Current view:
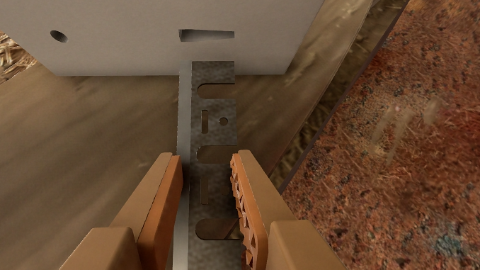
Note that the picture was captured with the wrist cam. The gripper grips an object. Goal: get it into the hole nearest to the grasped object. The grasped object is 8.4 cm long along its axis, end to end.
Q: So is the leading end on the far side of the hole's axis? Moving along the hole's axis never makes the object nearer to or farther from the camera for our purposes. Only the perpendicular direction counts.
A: no

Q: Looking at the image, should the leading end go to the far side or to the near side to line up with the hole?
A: far side

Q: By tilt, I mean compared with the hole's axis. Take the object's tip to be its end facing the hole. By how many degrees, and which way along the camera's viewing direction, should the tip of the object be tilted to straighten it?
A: 10° away from the camera

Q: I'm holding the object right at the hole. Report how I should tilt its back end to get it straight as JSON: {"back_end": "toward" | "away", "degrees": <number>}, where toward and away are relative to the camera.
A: {"back_end": "toward", "degrees": 10}

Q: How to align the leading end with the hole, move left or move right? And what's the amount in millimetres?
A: 0.0 mm
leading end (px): [206, 61]
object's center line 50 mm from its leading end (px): [206, 174]
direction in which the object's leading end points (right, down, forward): [-0.01, -0.98, 0.21]
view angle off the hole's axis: 39 degrees
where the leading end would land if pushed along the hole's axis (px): [207, 27]
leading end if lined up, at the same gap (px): [206, 68]
